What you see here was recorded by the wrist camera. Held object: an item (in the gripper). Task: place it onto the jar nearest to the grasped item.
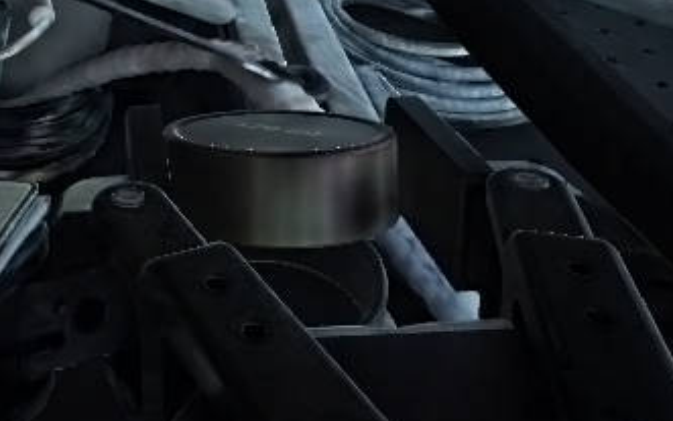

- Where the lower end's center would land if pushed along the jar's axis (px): (276, 264)
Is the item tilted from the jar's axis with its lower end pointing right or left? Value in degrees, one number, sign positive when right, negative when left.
5
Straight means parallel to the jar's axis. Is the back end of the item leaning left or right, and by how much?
Left, 5°
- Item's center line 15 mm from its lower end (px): (277, 135)
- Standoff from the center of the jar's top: 13.9 mm
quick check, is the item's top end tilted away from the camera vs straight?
yes
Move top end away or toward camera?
toward
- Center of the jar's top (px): (277, 264)
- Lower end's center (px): (279, 209)
